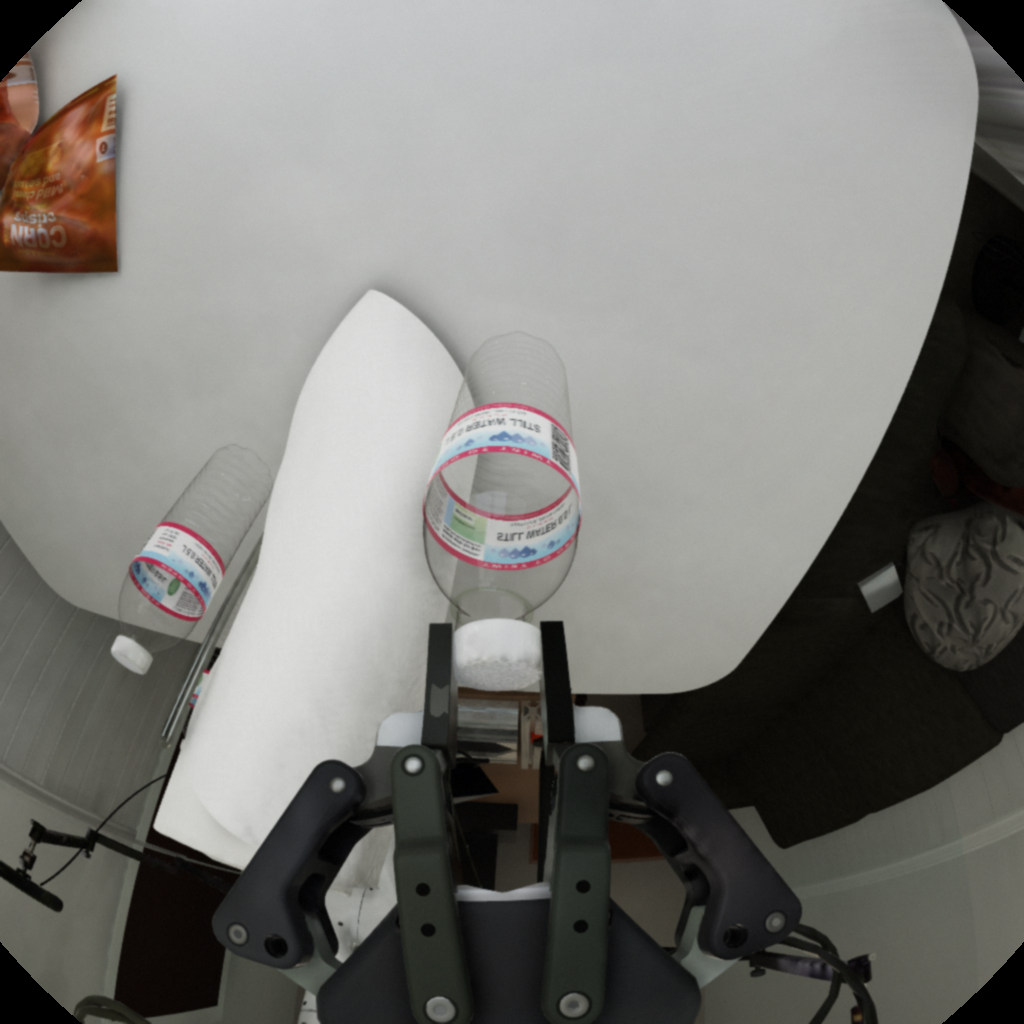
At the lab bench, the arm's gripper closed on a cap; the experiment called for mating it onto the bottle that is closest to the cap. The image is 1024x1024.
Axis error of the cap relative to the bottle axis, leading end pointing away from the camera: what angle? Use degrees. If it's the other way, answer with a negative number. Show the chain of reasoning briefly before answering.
If it were straight, the cap would be seen about 58° from end-on
It's seen about 63° from end-on
Its back end leans 63 - 58 = 5° farther from the camera, so its leading end points closer to the camera
=> -5
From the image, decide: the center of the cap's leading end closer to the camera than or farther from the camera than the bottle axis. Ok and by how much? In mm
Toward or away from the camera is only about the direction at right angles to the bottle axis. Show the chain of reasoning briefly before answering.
Leading end at (498, 640), bottle at (488, 639)
Gap along the axis ≈ 4.4 mm
Pushed straight on, it lands at (499, 628)
Its miss has a component of 11.9 px closer to the camera
Scale that way ≈ 1.7 px/mm
Offset = 11.9 / 1.7 = 7.0 mm
=> closer, 7.0 mm
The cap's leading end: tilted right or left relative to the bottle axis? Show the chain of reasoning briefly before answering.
Leading end at (498, 640)
10 mm back along its center line: (498, 670)
If it were straight, that would be at (495, 669)
The difference has a component of 3.1 px right
At about 3.47 px/mm, that's 3.1 / 3.47 = 0.9 mm
Its back end leans asin(0.9 / 10) = 5° that way, so its leading end points left
=> left
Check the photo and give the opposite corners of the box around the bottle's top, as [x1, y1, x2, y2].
[454, 619, 524, 656]
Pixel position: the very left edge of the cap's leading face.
(450, 639)
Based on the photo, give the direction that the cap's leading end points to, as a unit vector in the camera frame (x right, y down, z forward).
[-0.03, -0.74, 0.68]
